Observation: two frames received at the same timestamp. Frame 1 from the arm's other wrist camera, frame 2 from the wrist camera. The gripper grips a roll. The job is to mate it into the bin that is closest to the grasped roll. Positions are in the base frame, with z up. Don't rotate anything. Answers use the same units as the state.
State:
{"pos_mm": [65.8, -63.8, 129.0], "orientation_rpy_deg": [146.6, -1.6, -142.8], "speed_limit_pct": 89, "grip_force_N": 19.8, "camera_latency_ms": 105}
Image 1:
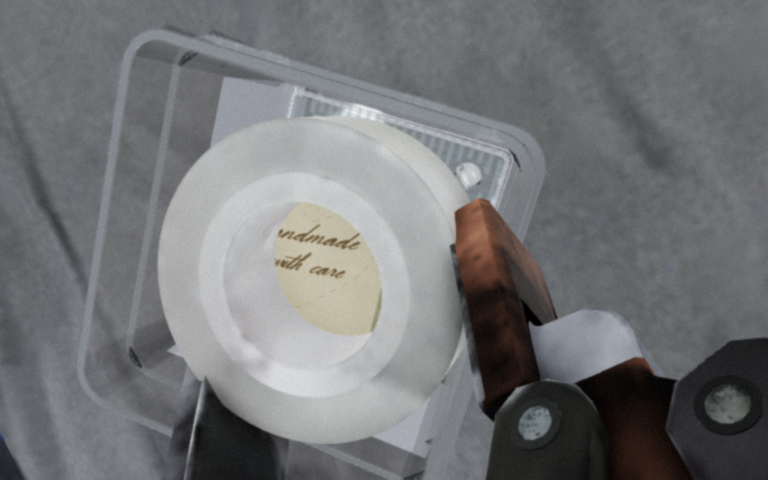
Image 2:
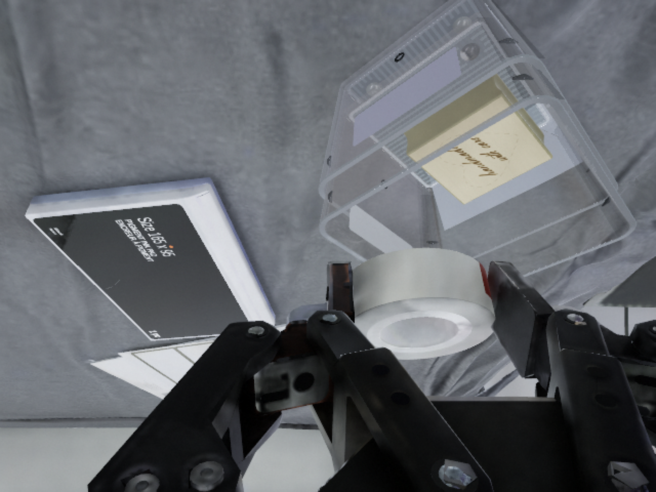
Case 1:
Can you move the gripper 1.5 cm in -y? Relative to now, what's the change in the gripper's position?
[0.0, -15.0, 0.0]
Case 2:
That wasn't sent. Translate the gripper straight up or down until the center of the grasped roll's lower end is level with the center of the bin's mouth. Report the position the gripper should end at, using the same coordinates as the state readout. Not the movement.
[65.8, -63.8, 101.2]
